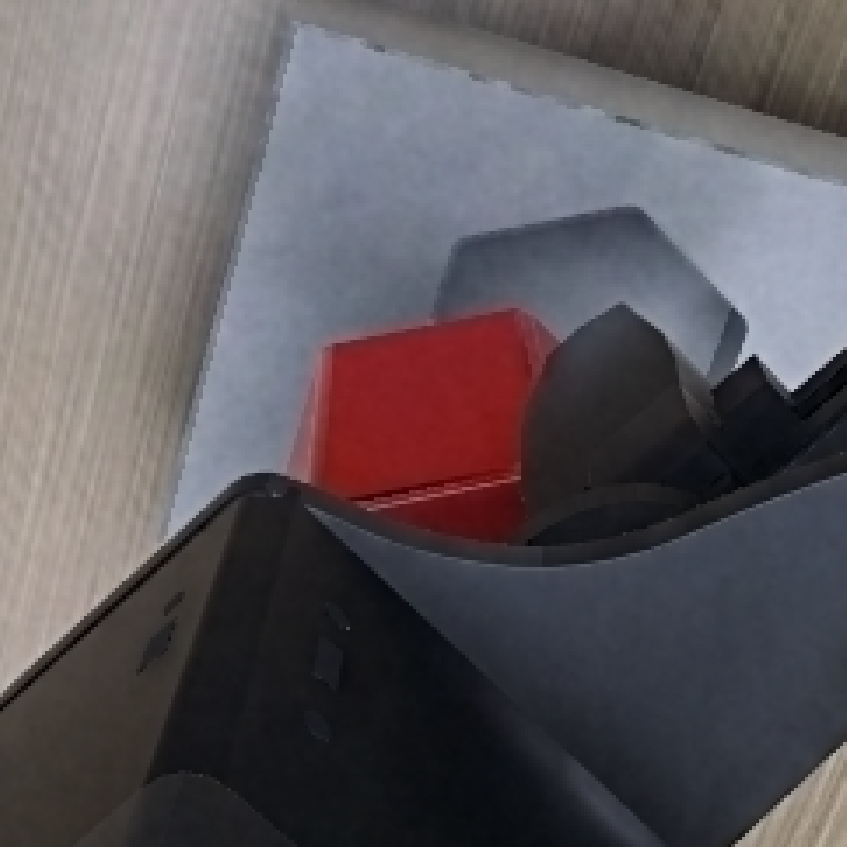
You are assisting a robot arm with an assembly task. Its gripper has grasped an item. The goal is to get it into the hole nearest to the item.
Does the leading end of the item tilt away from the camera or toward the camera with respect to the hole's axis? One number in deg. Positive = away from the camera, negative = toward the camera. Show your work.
If it were straight, the item would be seen about 27° from end-on
It's seen about 26° from end-on
Its rear end leans 27 - 26 = 1° toward the camera, so its leading end points away from the camera
Final answer: 1
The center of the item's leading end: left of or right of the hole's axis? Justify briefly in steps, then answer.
Leading end at (463, 479), hole at (577, 365)
Gap along the axis ≈ 24.9 mm
Pushed straight in, it lands at (455, 392)
Its miss has a component of 125.0 px left
Scale that way ≈ 7.75 px/mm
Offset = 125.0 / 7.75 = 16.1 mm
Final answer: Left
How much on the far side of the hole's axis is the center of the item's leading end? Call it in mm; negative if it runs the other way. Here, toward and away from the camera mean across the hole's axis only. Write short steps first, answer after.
Leading end at (463, 479), hole at (577, 365)
Gap along the axis ≈ 24.9 mm
Pushed straight in, it lands at (455, 392)
Its miss has a component of 4.8 px away from the camera
Scale that way ≈ 7.11 px/mm
Offset = 4.8 / 7.11 = 0.7 mm
Final answer: 0.7
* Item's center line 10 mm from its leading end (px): (467, 519)
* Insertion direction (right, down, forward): [-0.11, -0.37, 0.92]
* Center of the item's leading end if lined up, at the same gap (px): (600, 448)
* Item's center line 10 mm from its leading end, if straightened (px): (467, 519)
